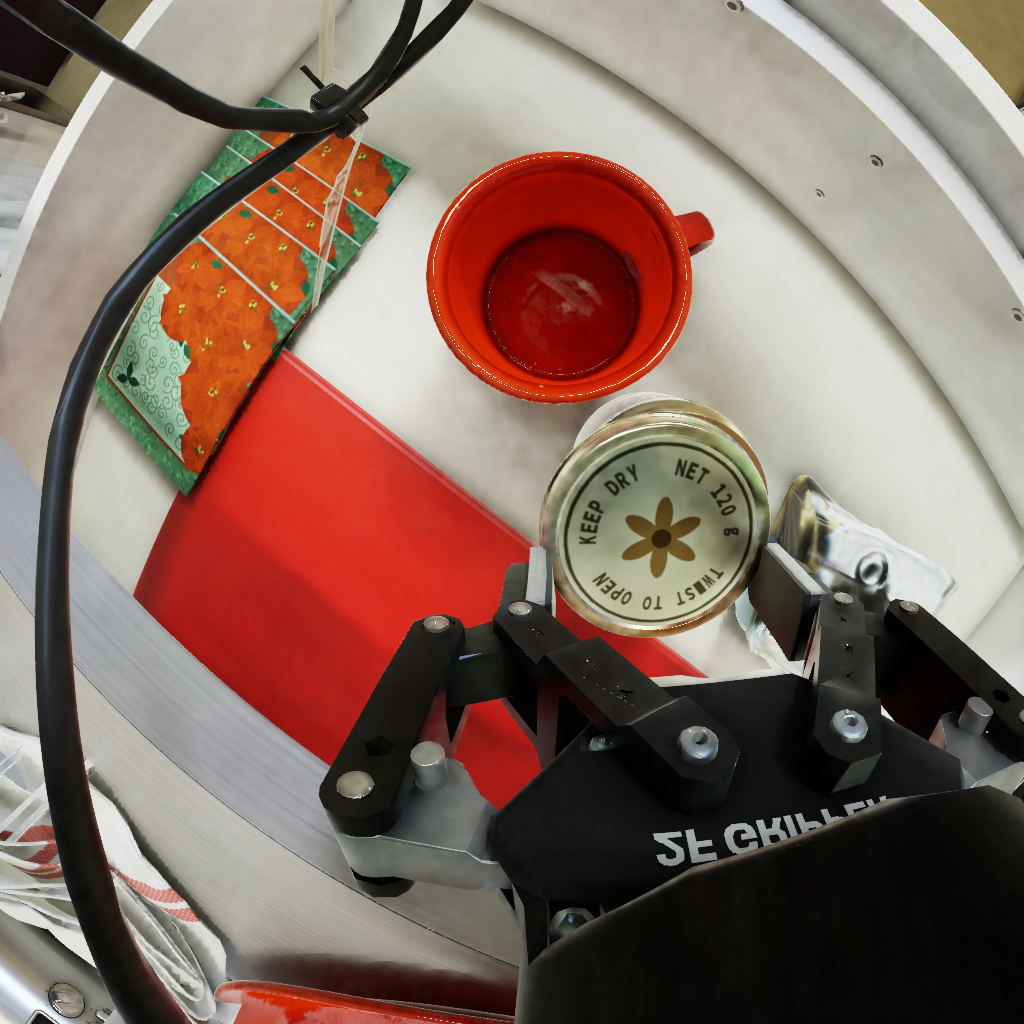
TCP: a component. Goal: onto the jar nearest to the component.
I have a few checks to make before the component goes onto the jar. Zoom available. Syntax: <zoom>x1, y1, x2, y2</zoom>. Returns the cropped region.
<zoom>430, 310, 860, 740</zoom>
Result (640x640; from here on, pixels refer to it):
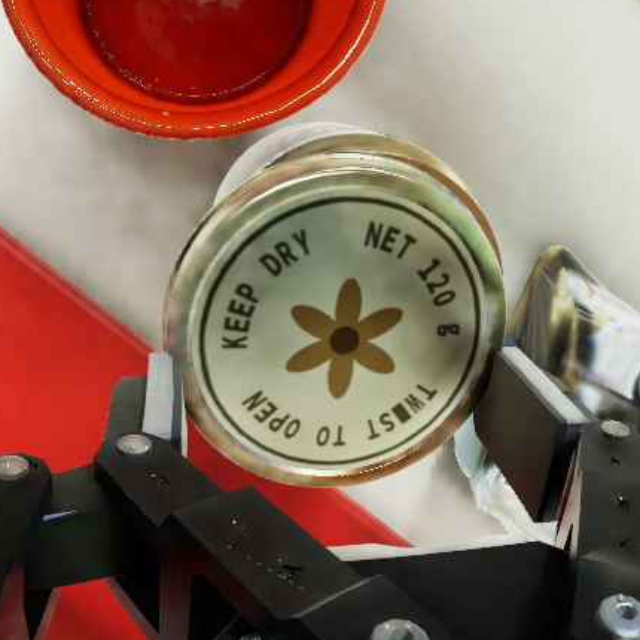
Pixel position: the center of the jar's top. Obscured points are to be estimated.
(370, 298)
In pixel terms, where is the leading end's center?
(336, 325)
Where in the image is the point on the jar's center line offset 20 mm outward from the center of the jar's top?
(390, 323)
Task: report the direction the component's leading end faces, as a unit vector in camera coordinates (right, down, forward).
[0.06, -0.35, 0.94]
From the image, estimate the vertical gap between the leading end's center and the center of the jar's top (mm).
16.6
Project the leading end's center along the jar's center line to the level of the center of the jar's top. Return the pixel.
(325, 303)
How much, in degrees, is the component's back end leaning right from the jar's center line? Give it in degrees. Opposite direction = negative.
2
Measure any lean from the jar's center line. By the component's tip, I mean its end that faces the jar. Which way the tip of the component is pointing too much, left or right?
It points too much to the left.
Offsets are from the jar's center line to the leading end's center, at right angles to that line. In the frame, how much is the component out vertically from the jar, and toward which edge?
1.7 mm, toward the bottom edge
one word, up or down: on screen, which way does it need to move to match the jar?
up
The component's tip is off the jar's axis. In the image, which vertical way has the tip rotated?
Up
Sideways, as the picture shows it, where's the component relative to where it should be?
Too far left
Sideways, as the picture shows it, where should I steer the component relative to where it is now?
Further right
